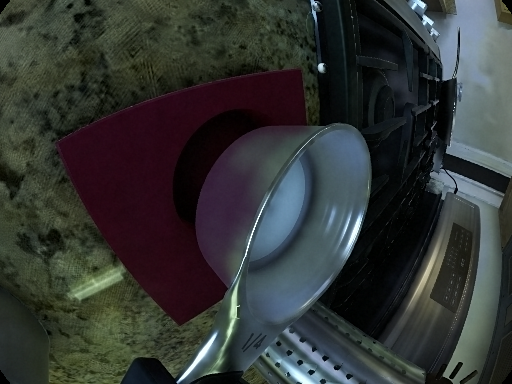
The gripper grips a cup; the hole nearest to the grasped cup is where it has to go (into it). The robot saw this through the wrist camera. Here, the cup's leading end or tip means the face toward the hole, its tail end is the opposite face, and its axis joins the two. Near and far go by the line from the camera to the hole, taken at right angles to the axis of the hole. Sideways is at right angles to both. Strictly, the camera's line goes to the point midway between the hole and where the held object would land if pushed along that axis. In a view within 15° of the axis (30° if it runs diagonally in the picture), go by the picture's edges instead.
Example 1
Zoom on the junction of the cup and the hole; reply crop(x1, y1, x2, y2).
crop(120, 80, 400, 360)
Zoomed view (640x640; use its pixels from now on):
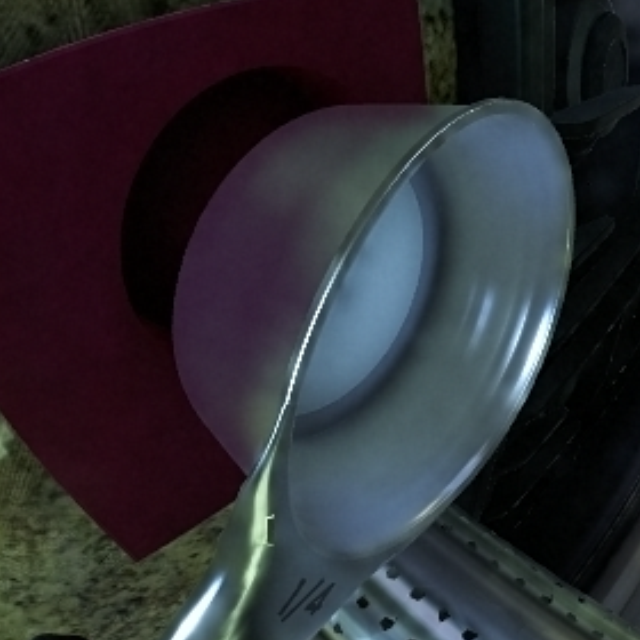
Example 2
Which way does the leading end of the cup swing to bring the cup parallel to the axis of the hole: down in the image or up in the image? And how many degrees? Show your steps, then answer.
Leading end at [331, 288]
20 mm back along its center line: [439, 339]
If it were straight, that would be at [434, 347]
The difference has a component of 10.0 px up in the image
At about 8.0 px/mm, that's 10.0 / 8.0 = 1.2 mm
Its tail end leans asin(1.2 / 20) = 3° that way, so its leading end points down in the image
=> up, 3°
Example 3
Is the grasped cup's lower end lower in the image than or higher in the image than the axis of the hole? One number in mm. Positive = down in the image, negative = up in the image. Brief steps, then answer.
Leading end at [331, 288], hole at [278, 231]
Gap along the axis ≈ 17.5 mm
Pushed straight in, it lands at [267, 250]
Its miss has a component of 22.2 px down in the image
Scale that way ≈ 5.69 px/mm
Offset = 22.2 / 5.69 = 3.9 mm
=> 3.9
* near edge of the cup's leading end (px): [193, 216]
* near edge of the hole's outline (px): [145, 154]
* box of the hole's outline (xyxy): [121, 65, 390, 373]
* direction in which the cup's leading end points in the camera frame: [-0.65, -0.28, 0.70]
